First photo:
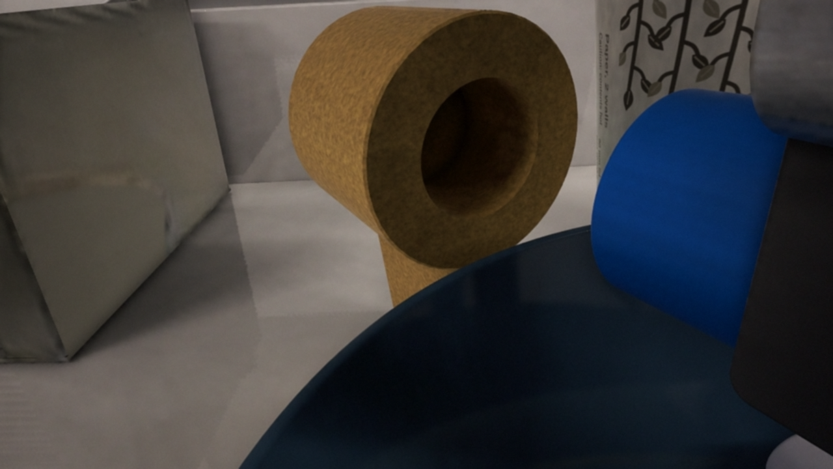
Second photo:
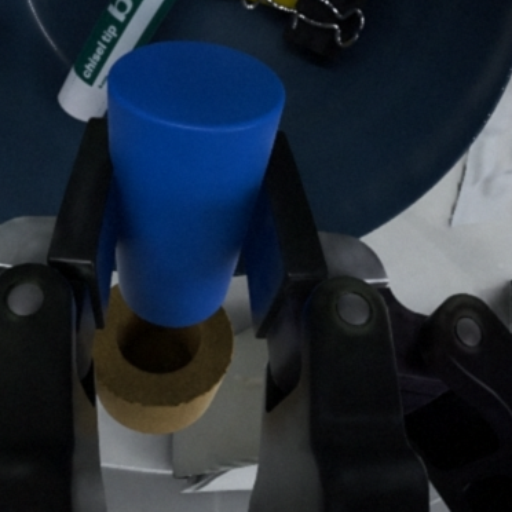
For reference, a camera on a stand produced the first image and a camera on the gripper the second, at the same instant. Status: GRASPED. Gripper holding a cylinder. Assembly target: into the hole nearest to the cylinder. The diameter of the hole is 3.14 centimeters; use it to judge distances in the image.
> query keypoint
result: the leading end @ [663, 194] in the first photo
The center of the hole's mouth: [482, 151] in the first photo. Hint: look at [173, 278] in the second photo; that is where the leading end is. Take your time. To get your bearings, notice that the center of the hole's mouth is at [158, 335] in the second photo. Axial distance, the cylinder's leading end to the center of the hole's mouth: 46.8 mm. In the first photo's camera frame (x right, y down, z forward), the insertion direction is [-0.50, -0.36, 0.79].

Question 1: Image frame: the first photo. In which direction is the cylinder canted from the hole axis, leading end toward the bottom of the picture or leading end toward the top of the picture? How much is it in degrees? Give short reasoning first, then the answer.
Leading end at [663, 194]
10 mm back along its center line: [732, 216]
If it were straight, that would be at [731, 218]
The difference has a component of 2.3 px toward the top of the picture
At about 8.11 px/mm, that's 2.3 / 8.11 = 0.3 mm
Its tail end leans asin(0.3 / 10) = 2° that way, so its leading end points toward the bottom of the picture
=> 2 degrees down

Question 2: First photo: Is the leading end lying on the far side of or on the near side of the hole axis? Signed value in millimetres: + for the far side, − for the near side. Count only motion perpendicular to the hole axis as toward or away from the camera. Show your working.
The first photo: leading end at [663, 194], hole at [482, 151]
The second photo: leading end at [173, 278], hole at [158, 335]
Let g be the gap along the axis, d the offset away from the first photo's camera, and s the offset downward in the first photo
s ≈ -3.9 mm
In the first photo it looks 26.1 mm out along the axis: 0.64 g + 0.77 d + 0.02 s = 26.1
In the second photo it looks 2.8 mm across the axis (right is positive): -0.91 d + 0.41 s = 2.8
Solving: g = 46.7 mm, d = -4.8 mm
=> -4.8

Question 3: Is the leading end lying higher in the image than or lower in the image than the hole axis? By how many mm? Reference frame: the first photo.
3.9 mm higher
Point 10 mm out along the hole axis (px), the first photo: [512, 163]
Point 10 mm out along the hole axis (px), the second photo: [159, 323]
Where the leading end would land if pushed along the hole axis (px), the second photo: [165, 348]
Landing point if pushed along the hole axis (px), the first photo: [473, 128]
